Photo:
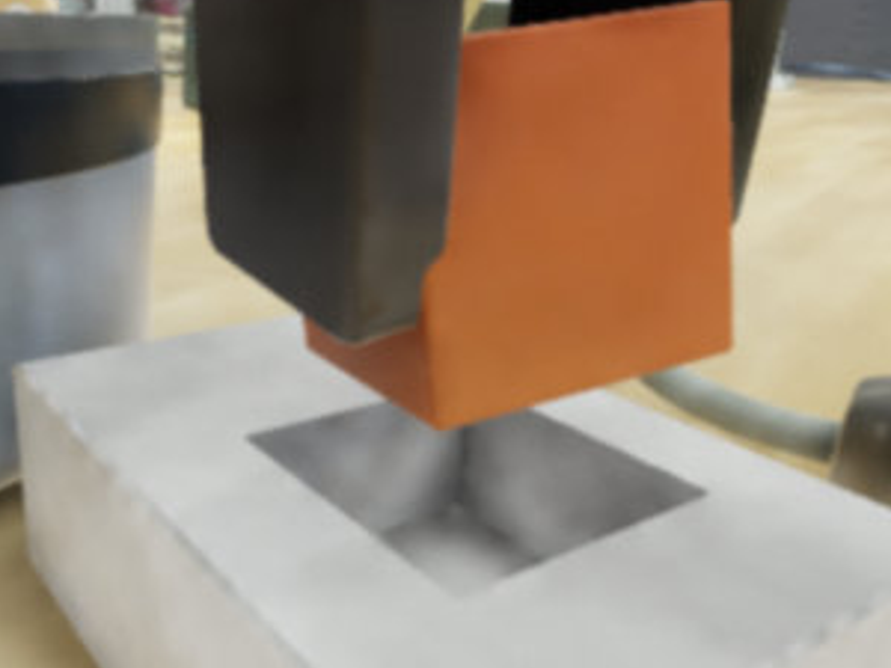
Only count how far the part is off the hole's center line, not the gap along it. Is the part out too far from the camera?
Yes

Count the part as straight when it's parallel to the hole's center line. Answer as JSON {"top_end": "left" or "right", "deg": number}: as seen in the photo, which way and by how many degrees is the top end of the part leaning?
{"top_end": "left", "deg": 10}

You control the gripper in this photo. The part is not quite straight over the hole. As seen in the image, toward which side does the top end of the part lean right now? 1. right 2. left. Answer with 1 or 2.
2

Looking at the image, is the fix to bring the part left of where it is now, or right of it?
The fix is to bring it left.

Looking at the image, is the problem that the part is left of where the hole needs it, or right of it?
It's right of it.

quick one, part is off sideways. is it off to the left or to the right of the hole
to the right
